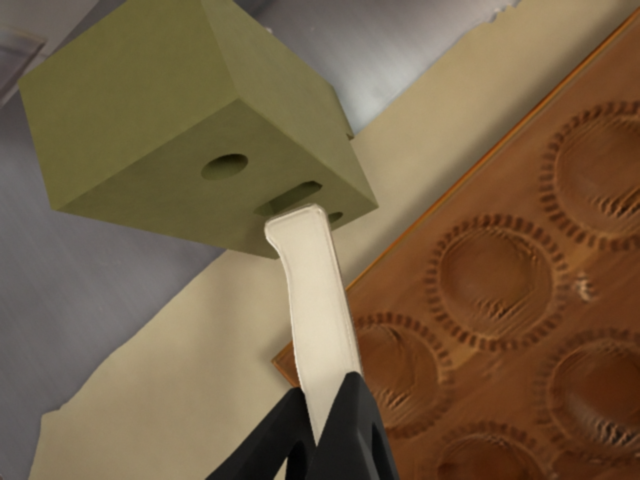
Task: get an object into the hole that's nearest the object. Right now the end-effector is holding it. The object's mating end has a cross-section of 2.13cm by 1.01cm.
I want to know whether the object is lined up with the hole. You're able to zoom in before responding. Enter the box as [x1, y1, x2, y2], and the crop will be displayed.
[150, 40, 520, 410]
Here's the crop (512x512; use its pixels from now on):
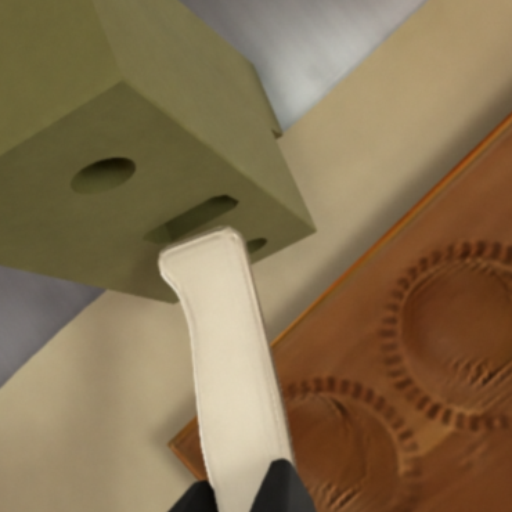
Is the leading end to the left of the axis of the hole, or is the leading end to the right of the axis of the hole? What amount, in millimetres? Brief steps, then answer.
Leading end at (199, 239), hole at (190, 220)
Gap along the axis ≈ 5.5 mm
Pushed straight in, it lands at (191, 219)
Its miss has a component of 0.9 px right
Scale that way ≈ 4.05 px/mm
Offset = 0.9 / 4.05 = 0.2 mm
=> right, 0.2 mm
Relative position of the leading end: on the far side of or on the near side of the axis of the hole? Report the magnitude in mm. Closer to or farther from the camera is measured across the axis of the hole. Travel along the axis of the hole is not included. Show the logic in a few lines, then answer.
Leading end at (199, 239), hole at (190, 220)
Gap along the axis ≈ 5.5 mm
Pushed straight in, it lands at (191, 219)
Its miss has a component of 0.2 px to the near side
Scale that way ≈ 1.45 px/mm
Offset = 0.2 / 1.45 = 0.1 mm
=> near side, 0.1 mm
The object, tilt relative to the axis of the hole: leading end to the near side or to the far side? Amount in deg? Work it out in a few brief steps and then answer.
If it were straight, the object would be seen about 71° from end-on
It's seen about 65° from end-on
Its tail end leans 71 - 65 = 6° to the near side, so its leading end points to the far side
=> far side, 6°
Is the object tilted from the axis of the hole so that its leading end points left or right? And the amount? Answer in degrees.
right, 10°
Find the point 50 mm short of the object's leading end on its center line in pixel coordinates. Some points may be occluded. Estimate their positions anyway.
(240, 443)
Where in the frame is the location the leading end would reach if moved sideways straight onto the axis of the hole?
(198, 240)
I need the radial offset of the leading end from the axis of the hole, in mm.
0.3 mm
